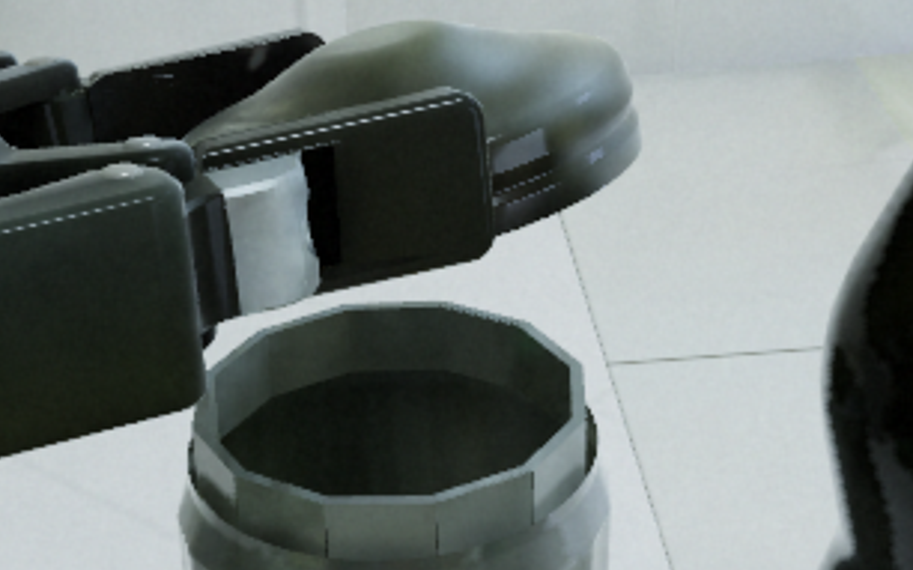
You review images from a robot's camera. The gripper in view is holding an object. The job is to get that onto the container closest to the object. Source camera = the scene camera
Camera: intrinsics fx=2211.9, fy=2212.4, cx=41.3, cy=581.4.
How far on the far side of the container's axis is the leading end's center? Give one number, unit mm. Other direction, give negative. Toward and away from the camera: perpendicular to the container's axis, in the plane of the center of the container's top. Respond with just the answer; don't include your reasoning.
-1.3
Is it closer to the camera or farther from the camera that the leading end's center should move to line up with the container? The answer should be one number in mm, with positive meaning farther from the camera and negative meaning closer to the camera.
1.3
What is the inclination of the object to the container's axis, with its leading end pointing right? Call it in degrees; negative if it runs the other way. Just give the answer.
10
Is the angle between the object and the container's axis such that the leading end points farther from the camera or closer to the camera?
Closer
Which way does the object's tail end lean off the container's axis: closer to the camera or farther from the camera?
Farther
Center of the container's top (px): x=387, y=393
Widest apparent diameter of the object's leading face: 478 px
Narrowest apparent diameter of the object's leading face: 127 px
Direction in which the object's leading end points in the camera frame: [0.27, 0.88, 0.39]
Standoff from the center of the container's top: 35.0 mm
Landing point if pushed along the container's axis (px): x=408, y=397
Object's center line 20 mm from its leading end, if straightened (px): x=401, y=62
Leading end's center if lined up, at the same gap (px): x=381, y=189
